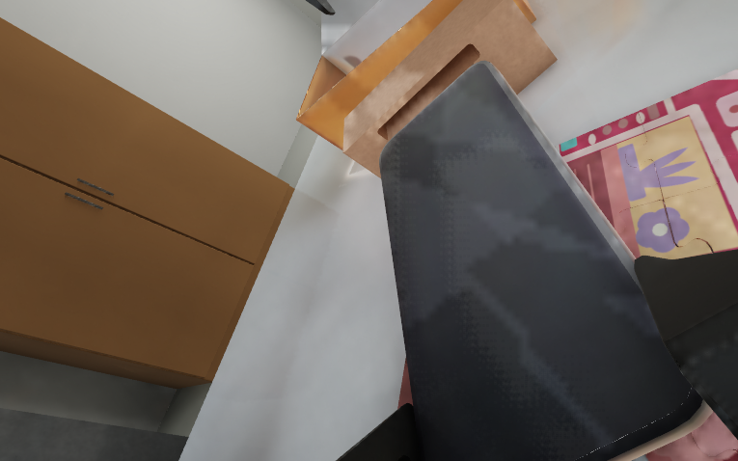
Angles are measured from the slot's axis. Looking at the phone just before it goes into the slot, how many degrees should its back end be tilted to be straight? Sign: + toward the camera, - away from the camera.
+4°
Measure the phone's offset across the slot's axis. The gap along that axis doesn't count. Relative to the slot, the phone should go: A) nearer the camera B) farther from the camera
B
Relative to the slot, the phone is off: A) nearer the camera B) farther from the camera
A
